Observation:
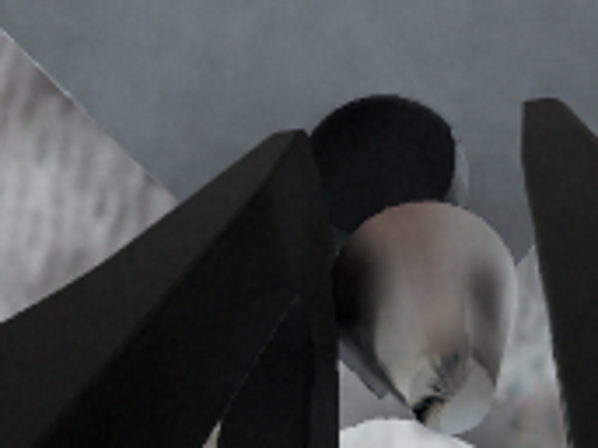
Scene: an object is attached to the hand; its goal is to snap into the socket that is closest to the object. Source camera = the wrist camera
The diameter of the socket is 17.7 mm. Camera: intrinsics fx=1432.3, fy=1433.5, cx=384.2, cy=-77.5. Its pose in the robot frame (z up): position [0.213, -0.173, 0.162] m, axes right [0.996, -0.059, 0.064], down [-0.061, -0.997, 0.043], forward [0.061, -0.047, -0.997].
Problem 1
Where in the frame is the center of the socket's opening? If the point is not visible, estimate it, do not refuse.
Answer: (382, 180)

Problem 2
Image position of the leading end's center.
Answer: (422, 292)

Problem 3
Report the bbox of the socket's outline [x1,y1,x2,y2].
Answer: [296, 95, 468, 266]

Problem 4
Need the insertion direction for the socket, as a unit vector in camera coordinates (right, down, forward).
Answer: [-0.06, -0.04, 1.00]

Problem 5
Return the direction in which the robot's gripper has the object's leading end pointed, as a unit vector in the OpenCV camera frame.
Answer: [-0.10, -0.15, 0.98]

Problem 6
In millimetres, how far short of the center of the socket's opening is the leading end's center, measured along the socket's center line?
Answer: Can't tell exactly from nearly end-on: roughly 14 to 30 mm. A look from the side would settle it.

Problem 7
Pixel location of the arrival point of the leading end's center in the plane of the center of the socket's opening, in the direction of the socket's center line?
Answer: (398, 210)

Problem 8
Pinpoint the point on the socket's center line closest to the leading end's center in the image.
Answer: (403, 255)

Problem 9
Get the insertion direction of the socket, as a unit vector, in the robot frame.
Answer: [0.00, 0.00, -1.00]

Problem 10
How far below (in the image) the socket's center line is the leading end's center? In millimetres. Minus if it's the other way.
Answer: 3.1

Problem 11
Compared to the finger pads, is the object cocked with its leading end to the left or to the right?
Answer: left

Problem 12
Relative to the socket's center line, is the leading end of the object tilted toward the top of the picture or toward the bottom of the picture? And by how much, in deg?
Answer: up, 6°

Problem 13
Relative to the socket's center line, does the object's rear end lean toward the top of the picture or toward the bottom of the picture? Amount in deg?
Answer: down, 6°

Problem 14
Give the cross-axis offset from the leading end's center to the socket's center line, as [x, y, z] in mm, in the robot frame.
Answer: [-1.4, 3.2, 0.0]

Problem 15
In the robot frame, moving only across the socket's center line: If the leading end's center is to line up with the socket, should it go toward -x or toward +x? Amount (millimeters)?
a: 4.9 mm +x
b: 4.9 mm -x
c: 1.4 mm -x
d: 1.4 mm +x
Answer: c
